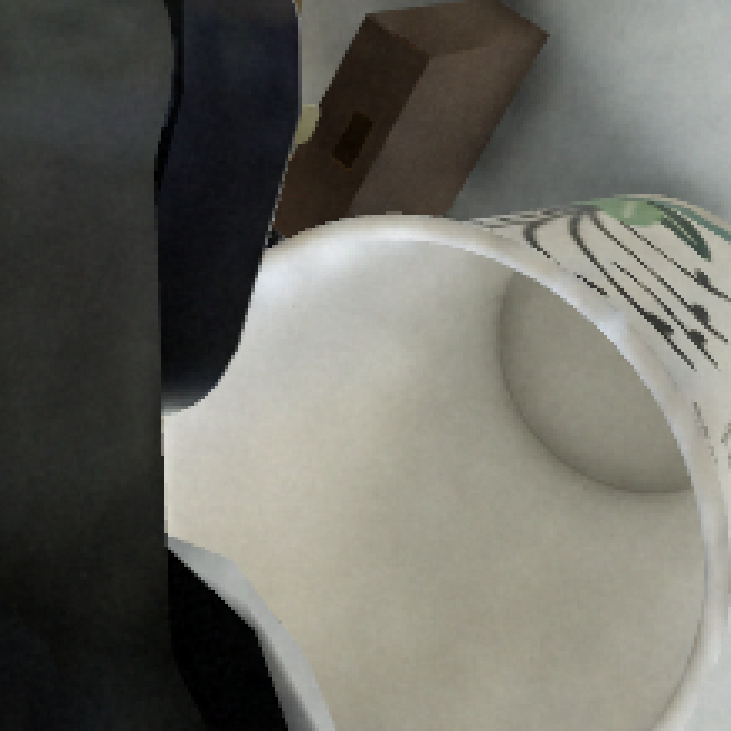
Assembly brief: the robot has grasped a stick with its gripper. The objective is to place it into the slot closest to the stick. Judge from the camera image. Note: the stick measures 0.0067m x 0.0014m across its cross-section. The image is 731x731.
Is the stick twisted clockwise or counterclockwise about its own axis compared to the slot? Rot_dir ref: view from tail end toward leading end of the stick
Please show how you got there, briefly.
Across its leading end, its midline runs from (307, 139) to (319, 104)
Matched to the slot, that would run from (305, 137) to (321, 105)
So it's rolled about 10° counterclockwise
=> counterclockwise
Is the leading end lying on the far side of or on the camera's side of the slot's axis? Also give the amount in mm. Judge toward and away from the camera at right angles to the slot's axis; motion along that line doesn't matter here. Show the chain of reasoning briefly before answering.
Leading end at (313, 121), slot at (353, 139)
Gap along the axis ≈ 8.6 mm
Pushed straight in, it lands at (336, 116)
Its miss has a component of 10.1 px away from the camera
Scale that way ≈ 5.12 px/mm
Offset = 10.1 / 5.12 = 2.0 mm
=> far side, 2.0 mm
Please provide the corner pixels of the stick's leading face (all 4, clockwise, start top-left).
(315, 102), (322, 105), (311, 140), (304, 137)
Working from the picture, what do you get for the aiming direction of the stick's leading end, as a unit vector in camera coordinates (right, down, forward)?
[0.44, -0.12, 0.89]
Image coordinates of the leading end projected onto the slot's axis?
(330, 145)
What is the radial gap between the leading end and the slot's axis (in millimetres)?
5.1 mm
